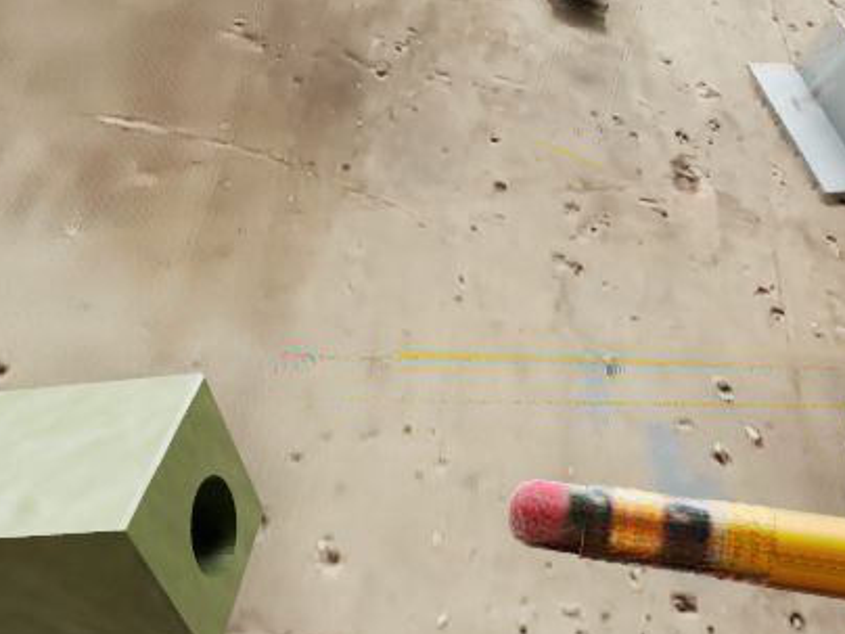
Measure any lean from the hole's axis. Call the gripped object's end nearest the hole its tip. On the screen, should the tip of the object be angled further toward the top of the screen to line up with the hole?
No
